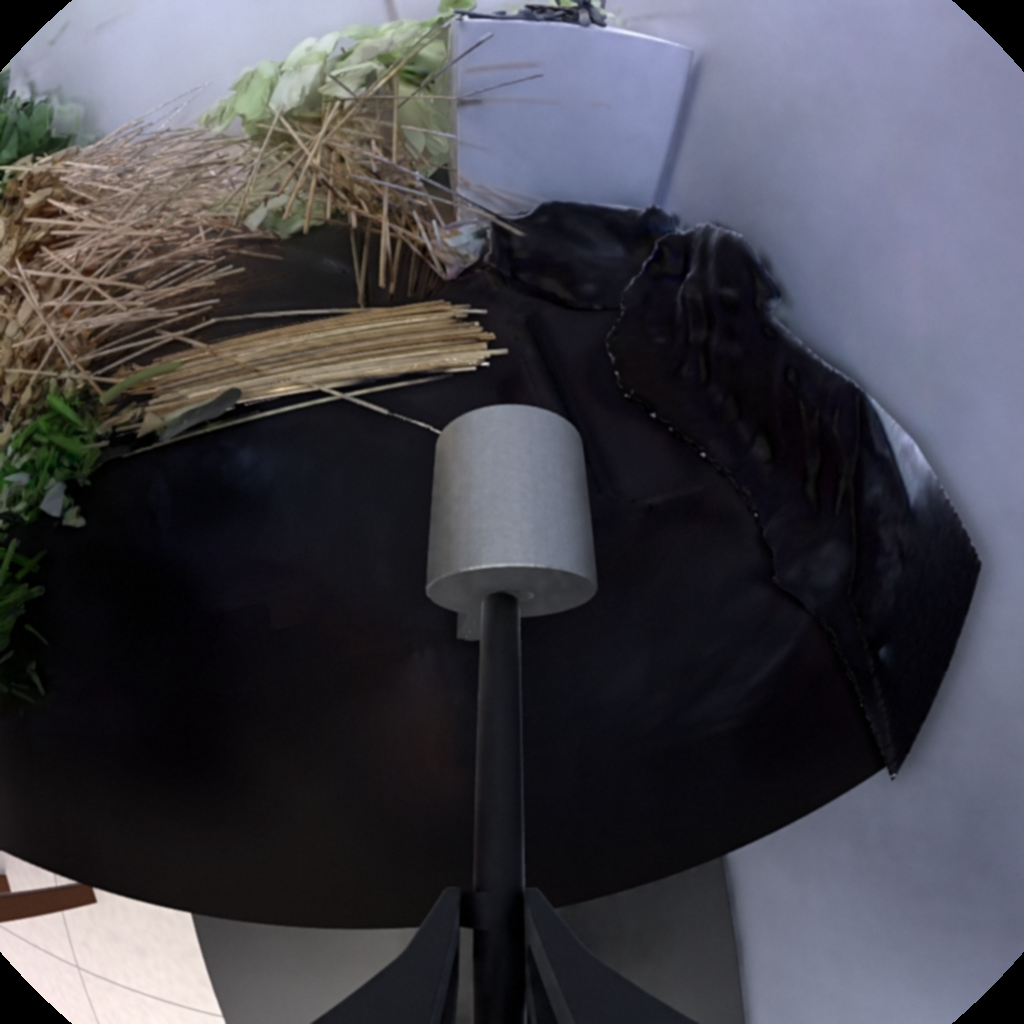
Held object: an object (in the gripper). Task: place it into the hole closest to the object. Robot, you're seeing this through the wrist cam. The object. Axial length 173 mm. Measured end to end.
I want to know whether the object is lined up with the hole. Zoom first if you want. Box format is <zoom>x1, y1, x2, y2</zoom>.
<zoom>430, 540, 640, 750</zoom>
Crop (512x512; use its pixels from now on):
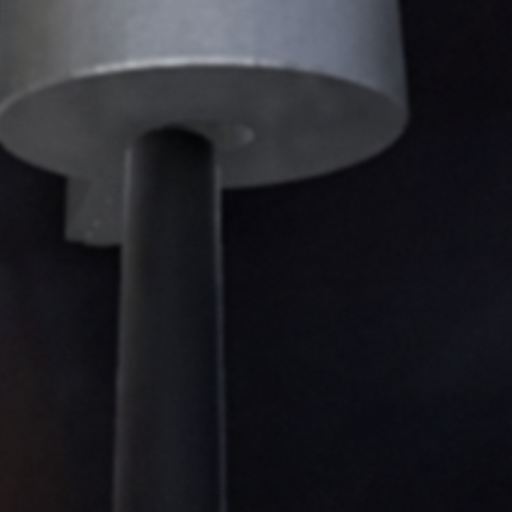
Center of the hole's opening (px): [199, 136]
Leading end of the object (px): [172, 154]
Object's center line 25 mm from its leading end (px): [170, 317]
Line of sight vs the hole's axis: 73°
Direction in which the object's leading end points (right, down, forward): [0.00, -0.68, 0.73]
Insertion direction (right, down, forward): [-0.02, -0.88, 0.47]
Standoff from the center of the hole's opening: 2.4 mm
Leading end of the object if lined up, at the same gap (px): [200, 153]
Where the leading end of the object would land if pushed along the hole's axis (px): [172, 137]
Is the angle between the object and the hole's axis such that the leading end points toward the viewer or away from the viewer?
Away
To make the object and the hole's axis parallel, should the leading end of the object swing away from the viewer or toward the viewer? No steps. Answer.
Toward
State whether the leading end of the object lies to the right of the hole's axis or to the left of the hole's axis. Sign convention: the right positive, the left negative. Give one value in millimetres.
-3.8
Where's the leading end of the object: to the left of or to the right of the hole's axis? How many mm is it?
3.8 mm left
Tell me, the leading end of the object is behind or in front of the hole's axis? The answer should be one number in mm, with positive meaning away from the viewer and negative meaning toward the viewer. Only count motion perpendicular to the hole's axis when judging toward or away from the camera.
0.2
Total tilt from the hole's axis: 19°
